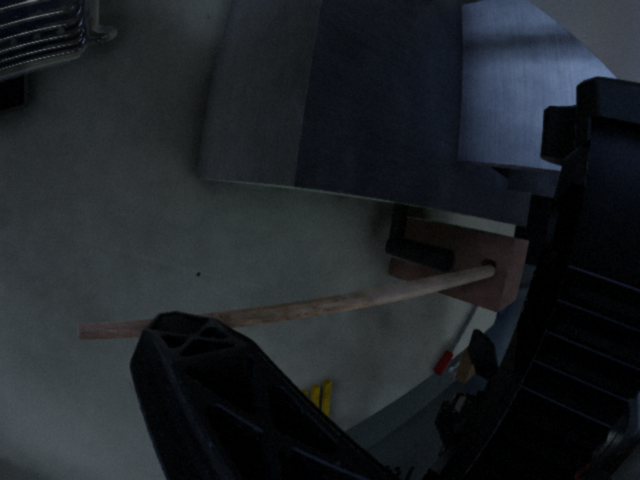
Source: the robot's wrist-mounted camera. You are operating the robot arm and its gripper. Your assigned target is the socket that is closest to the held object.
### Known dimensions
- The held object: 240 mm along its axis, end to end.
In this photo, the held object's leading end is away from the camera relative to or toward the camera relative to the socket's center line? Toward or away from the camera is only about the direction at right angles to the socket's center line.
toward

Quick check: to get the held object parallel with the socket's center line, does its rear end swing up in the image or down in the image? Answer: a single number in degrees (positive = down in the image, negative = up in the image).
-0.4

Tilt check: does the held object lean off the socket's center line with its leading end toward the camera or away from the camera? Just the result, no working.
toward

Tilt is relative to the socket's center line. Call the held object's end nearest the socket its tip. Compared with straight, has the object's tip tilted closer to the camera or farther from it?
Closer to the camera.
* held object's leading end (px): (490, 270)
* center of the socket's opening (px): (488, 267)
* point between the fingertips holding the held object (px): (168, 327)
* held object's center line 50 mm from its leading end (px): (460, 278)
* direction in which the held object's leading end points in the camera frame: [0.82, -0.01, 0.57]
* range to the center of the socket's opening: 24.5 cm
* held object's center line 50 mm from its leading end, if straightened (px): (466, 276)
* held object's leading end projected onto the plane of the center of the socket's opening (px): (492, 270)
